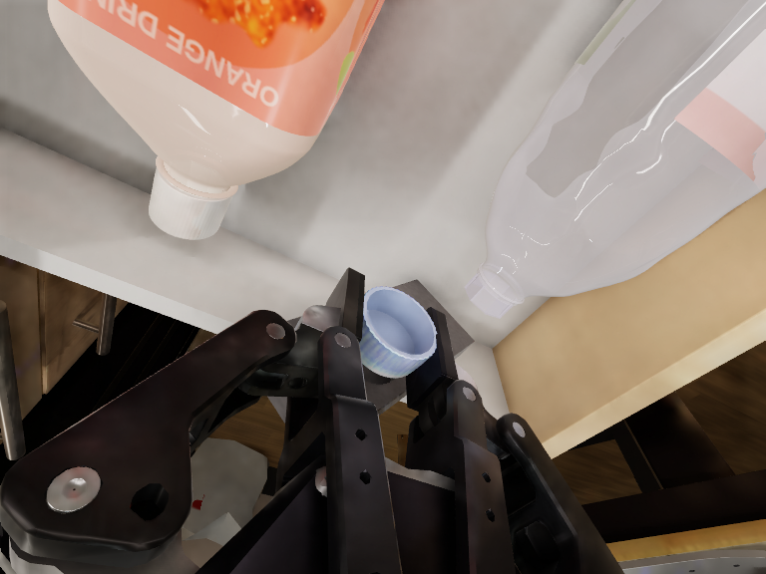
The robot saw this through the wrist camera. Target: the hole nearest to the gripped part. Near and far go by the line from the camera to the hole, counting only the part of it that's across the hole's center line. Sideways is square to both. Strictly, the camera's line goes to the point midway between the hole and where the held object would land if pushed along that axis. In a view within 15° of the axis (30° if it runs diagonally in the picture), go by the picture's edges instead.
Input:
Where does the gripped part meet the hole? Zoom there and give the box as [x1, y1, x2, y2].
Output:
[210, 320, 420, 530]
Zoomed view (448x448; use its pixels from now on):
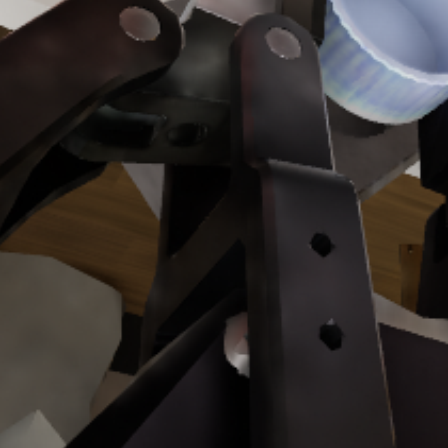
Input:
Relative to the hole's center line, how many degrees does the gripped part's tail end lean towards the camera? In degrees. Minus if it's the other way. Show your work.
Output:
If it were straight, the gripped part would be seen about 50° from end-on
It's seen about 48° from end-on
Its tail end leans 50 - 48 = 2° nearer to the camera, so its leading end points further from the camera
=> 2
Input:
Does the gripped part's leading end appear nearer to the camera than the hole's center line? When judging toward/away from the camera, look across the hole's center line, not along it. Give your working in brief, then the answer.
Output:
Leading end at (365, 46), hole at (339, 68)
Gap along the axis ≈ 26.4 mm
Pushed straight in, it lands at (301, 125)
Its miss has a component of 67.8 px nearer to the camera
Scale that way ≈ 3.45 px/mm
Offset = 67.8 / 3.45 = 19.7 mm
=> Yes
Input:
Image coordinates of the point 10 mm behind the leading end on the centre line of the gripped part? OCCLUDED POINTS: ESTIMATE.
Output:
(395, 14)
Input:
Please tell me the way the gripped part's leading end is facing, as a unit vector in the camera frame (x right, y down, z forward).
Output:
[-0.51, 0.64, 0.58]
